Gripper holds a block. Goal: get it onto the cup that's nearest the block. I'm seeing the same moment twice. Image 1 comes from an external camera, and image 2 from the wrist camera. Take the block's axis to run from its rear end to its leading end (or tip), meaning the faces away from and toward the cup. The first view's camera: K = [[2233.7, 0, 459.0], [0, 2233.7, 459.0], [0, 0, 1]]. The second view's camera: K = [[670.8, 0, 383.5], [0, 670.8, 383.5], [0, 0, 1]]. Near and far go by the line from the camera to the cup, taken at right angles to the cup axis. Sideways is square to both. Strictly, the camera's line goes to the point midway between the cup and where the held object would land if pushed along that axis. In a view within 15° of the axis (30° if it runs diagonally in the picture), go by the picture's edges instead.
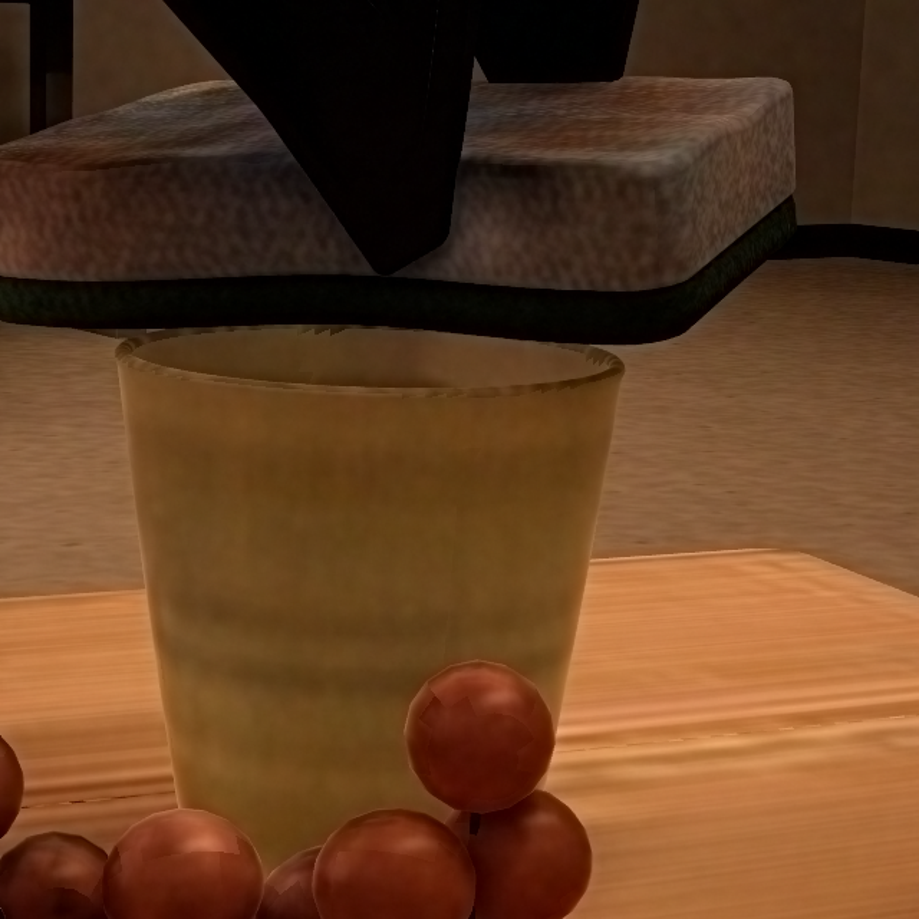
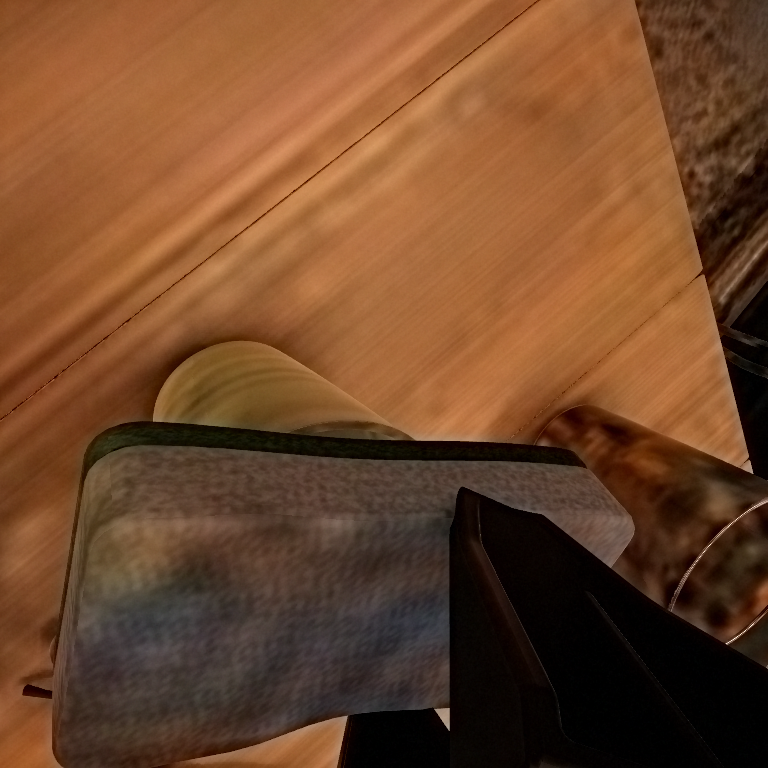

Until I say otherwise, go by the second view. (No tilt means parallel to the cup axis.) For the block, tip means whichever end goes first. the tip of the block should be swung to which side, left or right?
left
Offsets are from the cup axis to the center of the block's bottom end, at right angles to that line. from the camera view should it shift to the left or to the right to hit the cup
to the left
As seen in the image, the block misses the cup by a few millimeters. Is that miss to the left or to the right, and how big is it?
To the right, 5.1 mm
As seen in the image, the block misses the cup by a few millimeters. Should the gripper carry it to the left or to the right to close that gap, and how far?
To the left, 5.1 mm
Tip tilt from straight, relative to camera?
6° toward the camera.
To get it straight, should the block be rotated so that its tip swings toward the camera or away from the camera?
Away from the camera
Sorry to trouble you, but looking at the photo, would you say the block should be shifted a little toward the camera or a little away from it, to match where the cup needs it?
away
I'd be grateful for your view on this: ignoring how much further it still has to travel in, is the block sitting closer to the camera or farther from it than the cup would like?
closer
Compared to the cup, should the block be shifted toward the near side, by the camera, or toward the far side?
Toward the far side, 8.9 mm.
